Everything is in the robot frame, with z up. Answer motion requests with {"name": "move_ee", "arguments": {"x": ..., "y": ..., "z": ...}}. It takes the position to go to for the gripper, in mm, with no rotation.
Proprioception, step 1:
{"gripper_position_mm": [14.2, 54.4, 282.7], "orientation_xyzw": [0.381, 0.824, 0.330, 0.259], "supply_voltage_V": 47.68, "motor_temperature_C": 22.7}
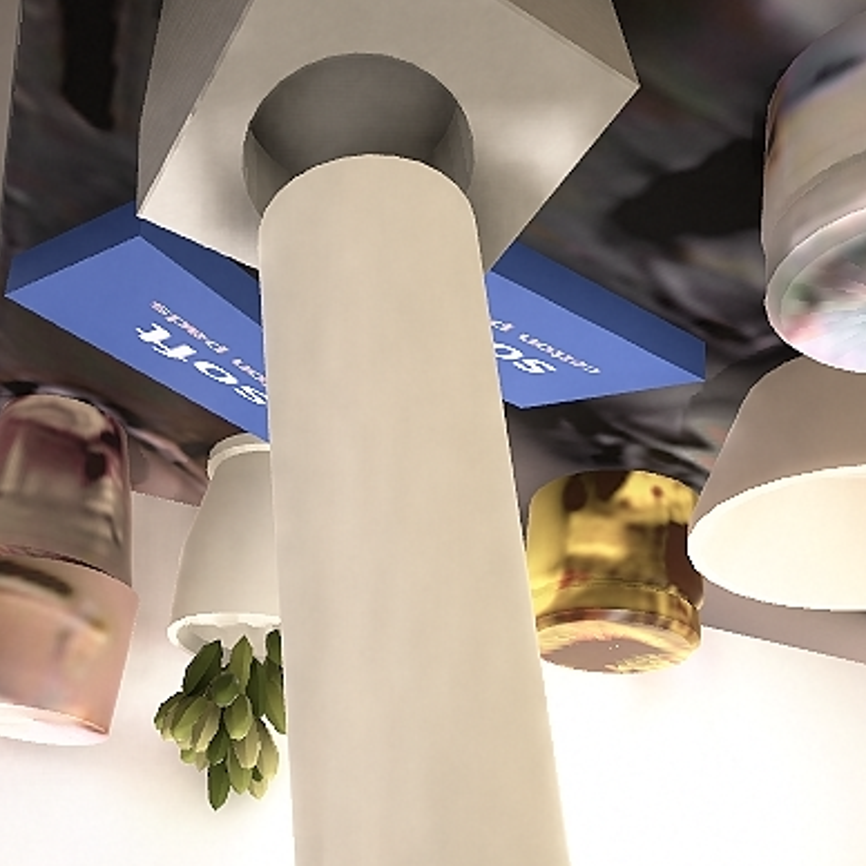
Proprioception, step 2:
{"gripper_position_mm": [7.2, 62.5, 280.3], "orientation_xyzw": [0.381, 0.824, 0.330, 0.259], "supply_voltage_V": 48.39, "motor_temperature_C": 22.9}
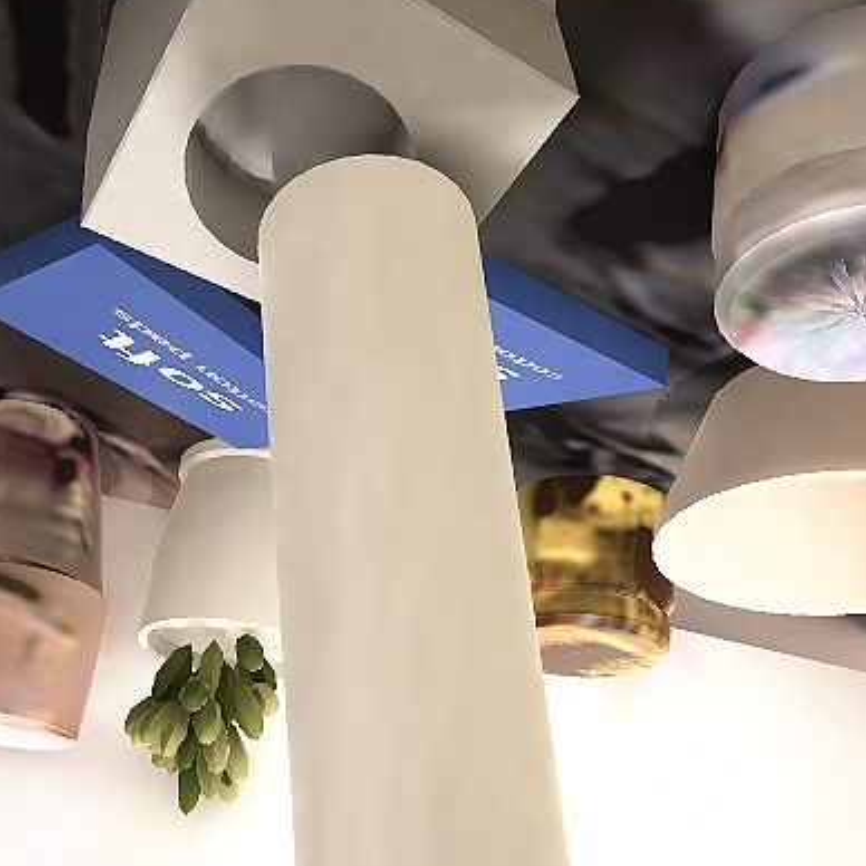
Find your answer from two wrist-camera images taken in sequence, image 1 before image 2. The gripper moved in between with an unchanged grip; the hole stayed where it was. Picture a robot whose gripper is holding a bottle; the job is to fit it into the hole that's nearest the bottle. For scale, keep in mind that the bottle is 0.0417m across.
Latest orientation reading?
[0.381, 0.824, 0.330, 0.259]

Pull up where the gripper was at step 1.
[14.2, 54.4, 282.7]
